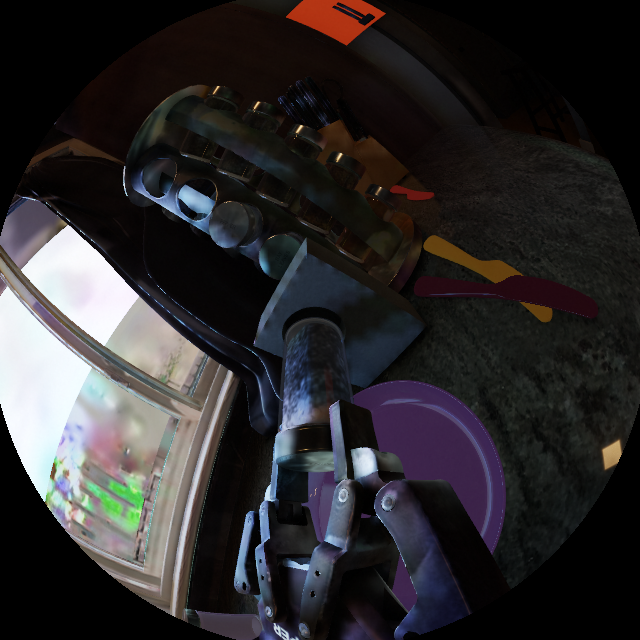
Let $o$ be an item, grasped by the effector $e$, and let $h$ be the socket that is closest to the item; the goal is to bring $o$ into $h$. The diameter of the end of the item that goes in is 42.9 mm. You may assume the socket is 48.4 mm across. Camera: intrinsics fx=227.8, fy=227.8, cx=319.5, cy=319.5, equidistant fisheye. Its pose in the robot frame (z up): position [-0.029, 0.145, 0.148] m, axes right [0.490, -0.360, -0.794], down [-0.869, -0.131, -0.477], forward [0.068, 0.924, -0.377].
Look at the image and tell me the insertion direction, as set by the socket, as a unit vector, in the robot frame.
[0.50, 0.86, 0.00]
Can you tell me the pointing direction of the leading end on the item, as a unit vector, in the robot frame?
[0.58, 0.81, 0.05]
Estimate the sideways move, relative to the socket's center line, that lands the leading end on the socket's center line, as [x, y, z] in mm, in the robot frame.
[0.1, 0.0, -0.3]
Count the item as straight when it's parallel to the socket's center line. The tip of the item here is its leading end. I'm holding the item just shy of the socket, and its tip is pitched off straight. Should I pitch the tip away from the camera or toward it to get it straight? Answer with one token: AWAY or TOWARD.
AWAY
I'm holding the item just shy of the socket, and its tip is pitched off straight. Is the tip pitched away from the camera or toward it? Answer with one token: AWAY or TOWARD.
TOWARD
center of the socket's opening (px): [314, 334]
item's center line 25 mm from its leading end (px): [314, 363]
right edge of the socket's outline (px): [345, 332]
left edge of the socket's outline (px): [282, 336]
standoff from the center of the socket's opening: 4 mm
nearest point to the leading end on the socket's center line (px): [314, 338]
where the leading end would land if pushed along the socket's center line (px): [313, 334]
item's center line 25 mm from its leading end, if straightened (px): [315, 361]
